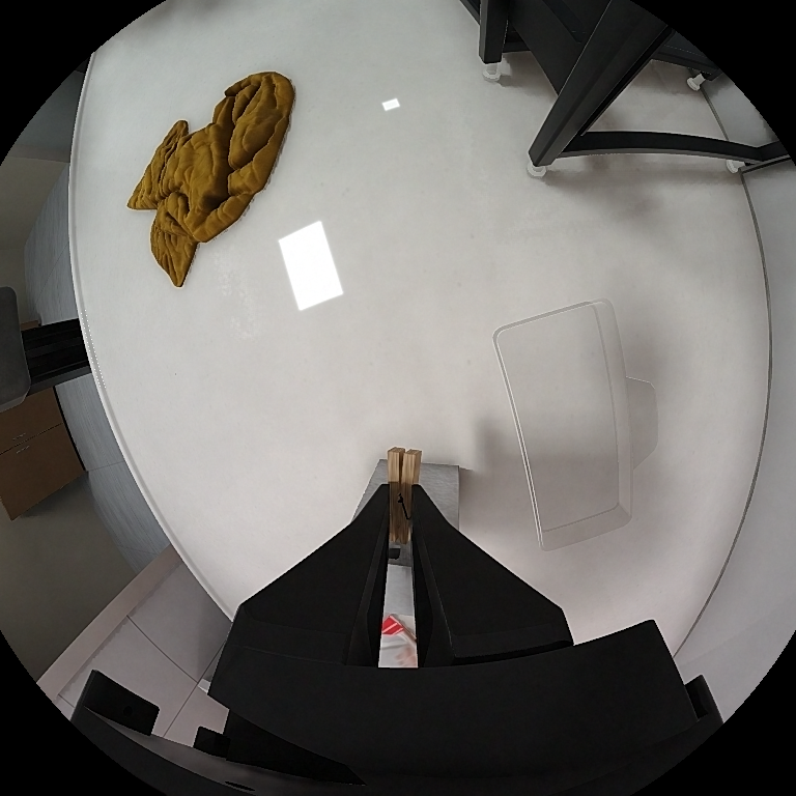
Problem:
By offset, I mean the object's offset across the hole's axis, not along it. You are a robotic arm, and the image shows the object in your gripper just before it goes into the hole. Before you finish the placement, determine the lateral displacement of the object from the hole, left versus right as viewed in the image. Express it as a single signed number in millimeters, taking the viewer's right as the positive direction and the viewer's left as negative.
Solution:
+5.1 mm
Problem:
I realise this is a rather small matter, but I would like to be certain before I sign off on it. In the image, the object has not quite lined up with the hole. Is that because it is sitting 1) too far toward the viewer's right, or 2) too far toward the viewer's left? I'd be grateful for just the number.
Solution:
1
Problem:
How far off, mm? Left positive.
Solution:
-5.1 mm
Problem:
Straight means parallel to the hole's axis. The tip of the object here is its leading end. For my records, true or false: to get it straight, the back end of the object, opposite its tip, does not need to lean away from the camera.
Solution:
True
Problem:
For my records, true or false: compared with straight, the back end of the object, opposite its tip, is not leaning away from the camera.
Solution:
False
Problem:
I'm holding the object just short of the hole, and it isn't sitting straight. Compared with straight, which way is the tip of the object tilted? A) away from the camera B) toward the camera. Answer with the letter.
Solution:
B
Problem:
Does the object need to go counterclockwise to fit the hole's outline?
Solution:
Yes
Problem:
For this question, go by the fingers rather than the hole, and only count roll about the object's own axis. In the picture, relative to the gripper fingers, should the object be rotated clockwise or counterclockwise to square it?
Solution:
It should be rotated counterclockwise.
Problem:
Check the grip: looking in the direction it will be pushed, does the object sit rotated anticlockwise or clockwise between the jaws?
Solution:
It sits rotated clockwise between the jaws.
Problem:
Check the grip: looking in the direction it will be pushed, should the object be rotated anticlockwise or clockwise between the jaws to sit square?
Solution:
It should be rotated anticlockwise between the jaws.
